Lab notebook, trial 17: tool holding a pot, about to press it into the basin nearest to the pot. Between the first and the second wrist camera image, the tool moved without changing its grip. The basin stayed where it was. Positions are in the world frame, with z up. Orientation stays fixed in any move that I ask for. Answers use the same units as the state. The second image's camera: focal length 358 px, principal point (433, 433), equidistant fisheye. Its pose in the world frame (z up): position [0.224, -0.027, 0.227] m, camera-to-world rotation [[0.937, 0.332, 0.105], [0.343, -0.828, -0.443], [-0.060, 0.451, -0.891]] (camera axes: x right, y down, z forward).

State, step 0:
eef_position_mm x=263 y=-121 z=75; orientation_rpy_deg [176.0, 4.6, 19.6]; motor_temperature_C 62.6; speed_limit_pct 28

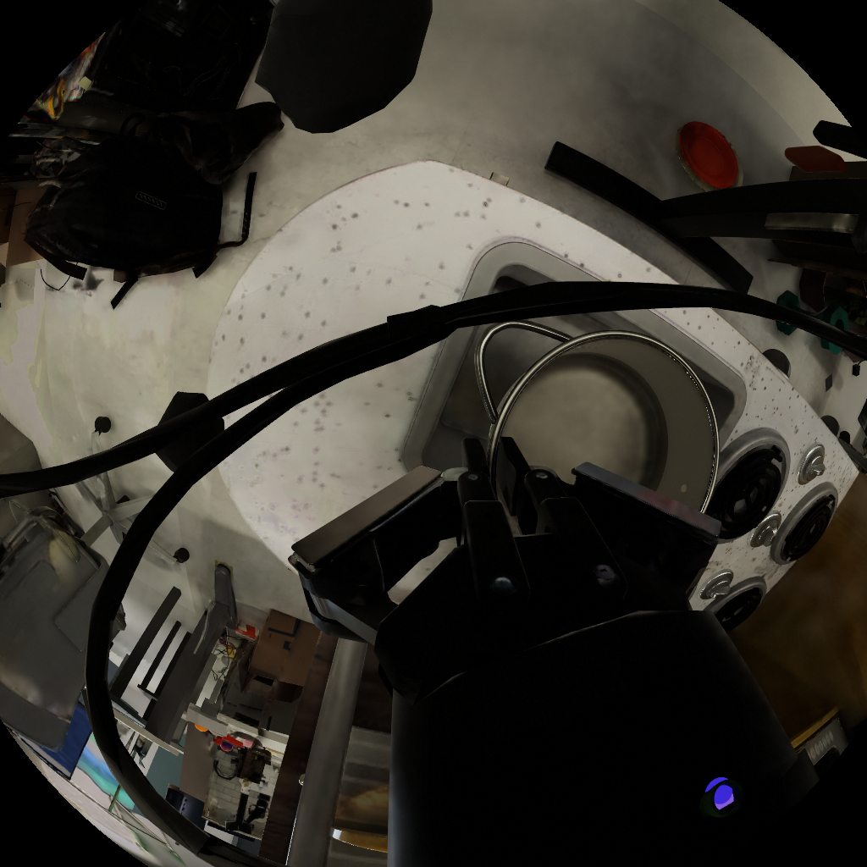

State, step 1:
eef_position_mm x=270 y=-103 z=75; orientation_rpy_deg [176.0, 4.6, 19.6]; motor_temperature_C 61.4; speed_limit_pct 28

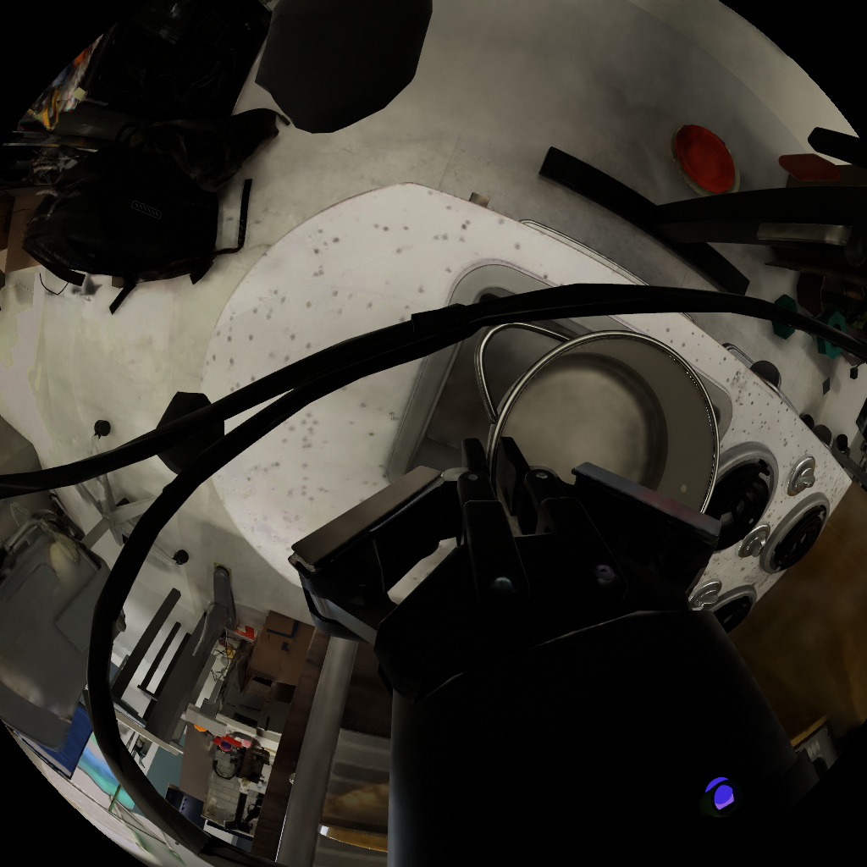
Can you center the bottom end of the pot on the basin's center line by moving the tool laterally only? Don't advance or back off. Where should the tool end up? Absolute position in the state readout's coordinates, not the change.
x=291 y=-115 z=75
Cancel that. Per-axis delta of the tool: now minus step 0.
x=7 y=18 z=0
